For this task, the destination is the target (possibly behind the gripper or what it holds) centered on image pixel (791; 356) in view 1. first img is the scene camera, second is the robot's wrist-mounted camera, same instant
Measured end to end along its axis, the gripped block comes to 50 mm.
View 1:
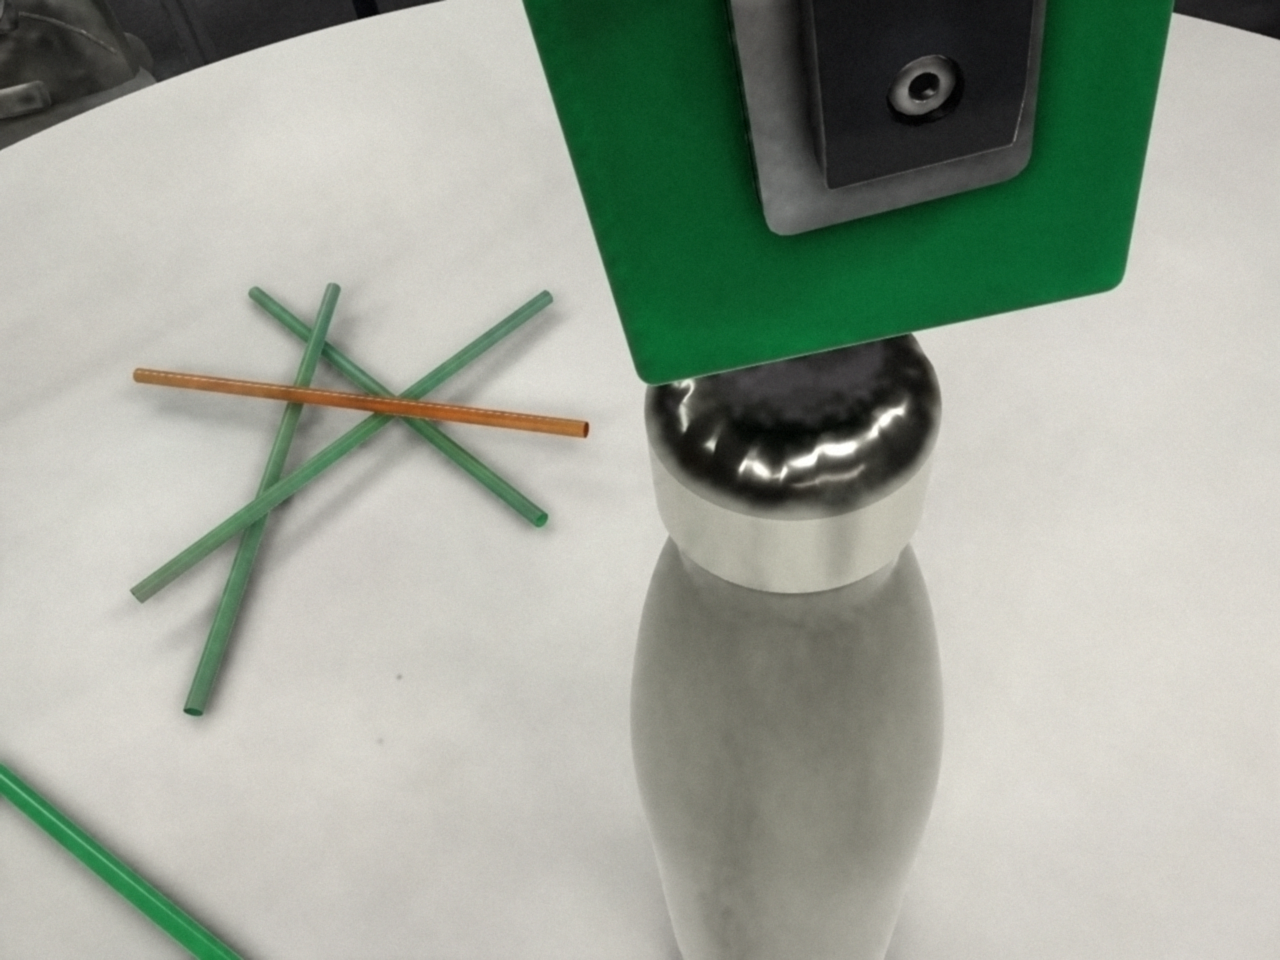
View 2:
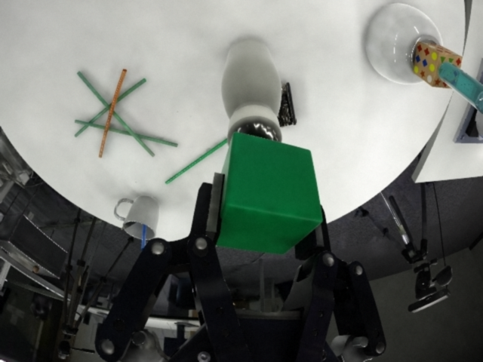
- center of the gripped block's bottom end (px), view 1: x=831, y=210
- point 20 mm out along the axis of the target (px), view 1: x=794, y=238
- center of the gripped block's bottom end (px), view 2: x=261, y=166
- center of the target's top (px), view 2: x=255, y=146
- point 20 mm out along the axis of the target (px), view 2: x=256, y=164
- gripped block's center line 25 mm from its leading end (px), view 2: x=261, y=197
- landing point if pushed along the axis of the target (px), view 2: x=259, y=143
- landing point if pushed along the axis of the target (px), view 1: x=823, y=363
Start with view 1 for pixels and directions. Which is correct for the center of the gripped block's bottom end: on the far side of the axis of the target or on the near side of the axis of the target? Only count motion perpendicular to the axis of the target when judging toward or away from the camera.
near side
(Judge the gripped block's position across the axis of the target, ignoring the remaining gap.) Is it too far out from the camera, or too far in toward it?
Too far in toward the camera, 1.4 mm.
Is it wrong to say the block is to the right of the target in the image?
No
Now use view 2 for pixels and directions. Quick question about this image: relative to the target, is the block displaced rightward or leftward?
It's displaced rightward.
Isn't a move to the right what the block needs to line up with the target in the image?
No
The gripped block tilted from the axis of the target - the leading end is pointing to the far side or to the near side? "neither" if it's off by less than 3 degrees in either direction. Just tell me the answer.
near side
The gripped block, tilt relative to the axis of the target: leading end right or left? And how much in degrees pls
3 degrees right
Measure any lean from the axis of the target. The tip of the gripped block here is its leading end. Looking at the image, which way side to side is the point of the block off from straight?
Right
